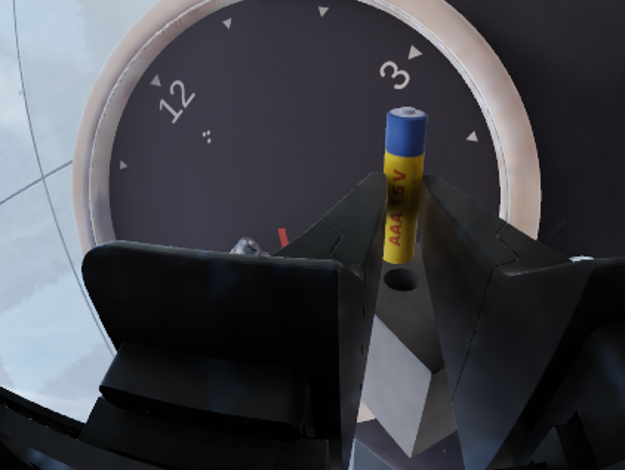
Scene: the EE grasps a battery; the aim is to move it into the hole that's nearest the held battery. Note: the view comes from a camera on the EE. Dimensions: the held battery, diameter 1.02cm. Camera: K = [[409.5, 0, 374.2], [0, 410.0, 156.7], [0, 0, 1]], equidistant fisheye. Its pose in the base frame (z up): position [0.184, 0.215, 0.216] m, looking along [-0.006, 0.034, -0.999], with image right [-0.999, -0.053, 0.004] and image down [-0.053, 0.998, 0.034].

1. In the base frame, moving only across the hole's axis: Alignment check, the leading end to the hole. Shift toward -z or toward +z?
+z
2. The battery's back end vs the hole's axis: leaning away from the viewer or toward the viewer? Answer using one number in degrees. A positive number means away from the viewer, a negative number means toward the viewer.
0
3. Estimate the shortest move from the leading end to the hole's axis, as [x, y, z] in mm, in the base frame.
[-2.1, 1.0, 3.0]
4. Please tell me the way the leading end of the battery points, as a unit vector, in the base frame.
[-0.01, 0.94, -0.34]
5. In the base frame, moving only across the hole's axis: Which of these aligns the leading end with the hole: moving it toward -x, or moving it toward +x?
-x
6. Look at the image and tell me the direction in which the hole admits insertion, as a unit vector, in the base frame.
[0.00, 0.94, -0.33]
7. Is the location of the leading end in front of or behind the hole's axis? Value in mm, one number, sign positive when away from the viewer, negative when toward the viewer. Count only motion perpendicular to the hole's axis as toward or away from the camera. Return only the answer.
2.9
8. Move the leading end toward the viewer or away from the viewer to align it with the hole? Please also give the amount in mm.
2.9 mm toward
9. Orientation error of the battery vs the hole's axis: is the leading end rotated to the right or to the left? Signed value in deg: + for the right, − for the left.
0
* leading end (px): (396, 255)
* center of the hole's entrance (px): (402, 279)
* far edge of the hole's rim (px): (403, 268)
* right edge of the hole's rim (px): (420, 281)
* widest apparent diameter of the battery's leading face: 35 px
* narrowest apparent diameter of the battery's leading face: 20 px
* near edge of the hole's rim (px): (401, 291)
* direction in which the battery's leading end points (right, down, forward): [-0.04, 0.93, 0.37]
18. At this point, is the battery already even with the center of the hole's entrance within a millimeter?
no
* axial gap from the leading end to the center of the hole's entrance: 6.7 mm
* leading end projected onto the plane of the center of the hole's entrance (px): (394, 272)
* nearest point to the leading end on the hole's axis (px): (404, 261)
